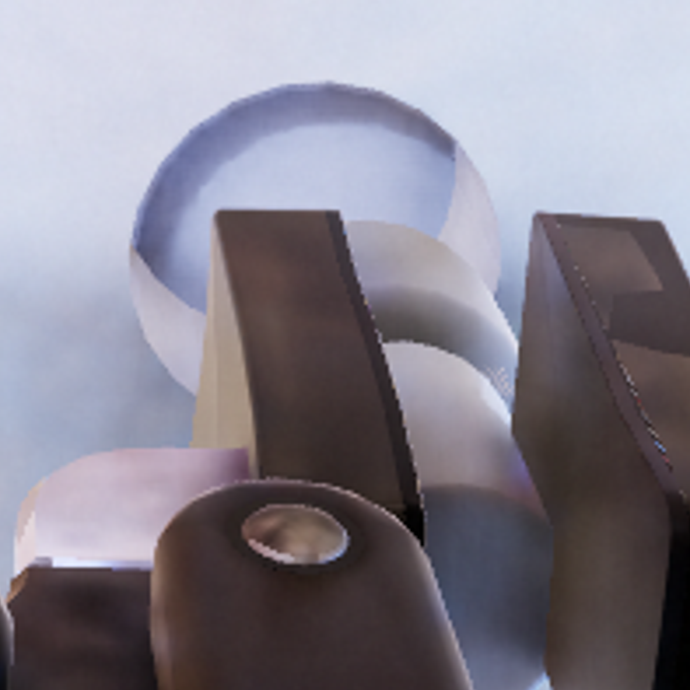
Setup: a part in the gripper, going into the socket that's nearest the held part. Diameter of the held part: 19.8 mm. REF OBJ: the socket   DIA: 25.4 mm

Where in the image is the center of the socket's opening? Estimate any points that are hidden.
(314, 260)
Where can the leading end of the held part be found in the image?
(356, 352)
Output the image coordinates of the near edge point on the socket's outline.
(258, 91)
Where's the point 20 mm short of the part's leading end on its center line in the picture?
(395, 461)
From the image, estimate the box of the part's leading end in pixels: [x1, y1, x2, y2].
[211, 213, 501, 489]
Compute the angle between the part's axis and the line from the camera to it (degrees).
20.8
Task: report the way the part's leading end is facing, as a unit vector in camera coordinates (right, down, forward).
[-0.01, -0.23, 0.97]
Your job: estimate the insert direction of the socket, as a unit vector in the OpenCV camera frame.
[-0.01, -0.26, 0.97]
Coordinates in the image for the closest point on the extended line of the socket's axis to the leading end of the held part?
(317, 270)
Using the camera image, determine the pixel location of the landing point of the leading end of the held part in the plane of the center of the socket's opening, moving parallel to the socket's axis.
(353, 342)
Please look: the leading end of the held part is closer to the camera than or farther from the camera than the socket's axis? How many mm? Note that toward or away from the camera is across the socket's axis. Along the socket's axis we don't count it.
7 mm farther
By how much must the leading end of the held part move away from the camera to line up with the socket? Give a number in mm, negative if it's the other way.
-7
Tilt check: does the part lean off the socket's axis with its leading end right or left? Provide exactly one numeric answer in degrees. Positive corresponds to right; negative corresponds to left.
-0.4
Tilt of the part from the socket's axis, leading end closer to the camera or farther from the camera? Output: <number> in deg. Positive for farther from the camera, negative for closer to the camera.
1.4
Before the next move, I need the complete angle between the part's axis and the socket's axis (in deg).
1.4
